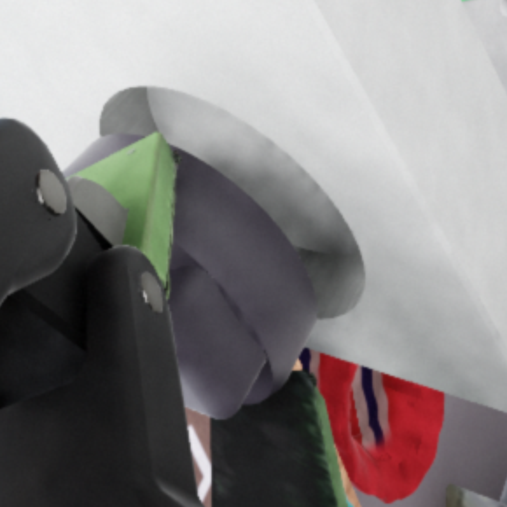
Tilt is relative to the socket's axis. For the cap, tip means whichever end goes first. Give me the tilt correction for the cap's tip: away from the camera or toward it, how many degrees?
Toward the camera, 4°
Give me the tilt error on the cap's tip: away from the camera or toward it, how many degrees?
Away from the camera, 4°
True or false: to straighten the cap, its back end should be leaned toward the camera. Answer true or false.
false
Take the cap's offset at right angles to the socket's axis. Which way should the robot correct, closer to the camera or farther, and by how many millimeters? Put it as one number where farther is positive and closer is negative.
-15.4 mm
